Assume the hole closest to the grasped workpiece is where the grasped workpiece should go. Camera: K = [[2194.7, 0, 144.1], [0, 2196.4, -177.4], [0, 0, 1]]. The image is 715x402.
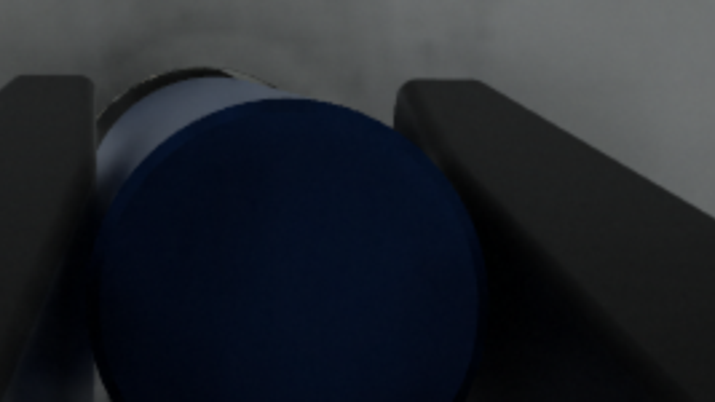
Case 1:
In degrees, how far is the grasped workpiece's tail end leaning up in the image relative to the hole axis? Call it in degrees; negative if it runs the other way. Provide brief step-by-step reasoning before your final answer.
Leading end at (213, 207)
30 mm back along its center line: (251, 255)
If it were straight, that would be at (327, 278)
The difference has a component of 24.3 px up in the image
At about 21.11 px/mm, that's 24.3 / 21.11 = 1.2 mm
Its tail end leans asin(1.2 / 30) = 2° that way, so its leading end points down in the image
Final answer: +2
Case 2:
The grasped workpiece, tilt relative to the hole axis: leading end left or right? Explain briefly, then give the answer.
Leading end at (213, 207)
30 mm back along its center line: (251, 255)
If it were straight, that would be at (327, 278)
The difference has a component of 75.3 px left
At about 20.44 px/mm, that's 75.3 / 20.44 = 3.7 mm
Its tail end leans asin(3.7 / 30) = 7° that way, so its leading end points right
Final answer: right
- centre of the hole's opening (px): (203, 207)
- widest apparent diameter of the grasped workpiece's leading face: 262 px
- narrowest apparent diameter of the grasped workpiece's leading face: 257 px
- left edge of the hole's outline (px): (65, 209)
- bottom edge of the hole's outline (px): (203, 347)
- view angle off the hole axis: 12°
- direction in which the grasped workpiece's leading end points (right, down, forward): [-0.03, 0.10, 0.99]
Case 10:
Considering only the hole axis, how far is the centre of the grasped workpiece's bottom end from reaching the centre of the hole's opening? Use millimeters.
Can't tell exactly when looking along the axis: probably 0 to 6 mm. A side view would settle it.
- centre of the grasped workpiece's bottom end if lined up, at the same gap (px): (208, 210)
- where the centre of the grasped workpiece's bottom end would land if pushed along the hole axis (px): (207, 203)
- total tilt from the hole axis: 7°
